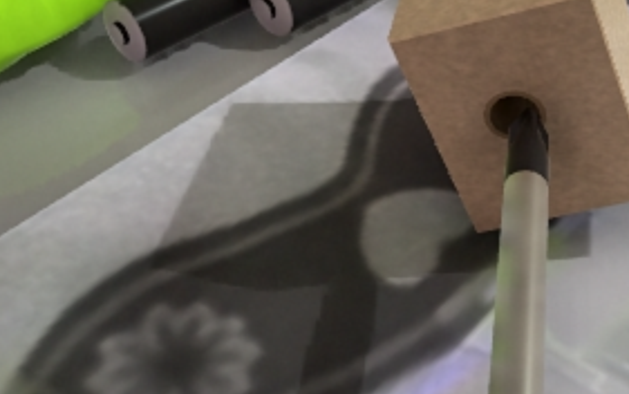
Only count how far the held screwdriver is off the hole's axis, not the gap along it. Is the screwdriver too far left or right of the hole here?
right

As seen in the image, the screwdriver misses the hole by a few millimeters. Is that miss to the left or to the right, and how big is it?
To the right, 2 mm

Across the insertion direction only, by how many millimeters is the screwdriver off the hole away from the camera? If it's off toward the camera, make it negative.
-2 mm

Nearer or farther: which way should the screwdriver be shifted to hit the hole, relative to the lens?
Farther
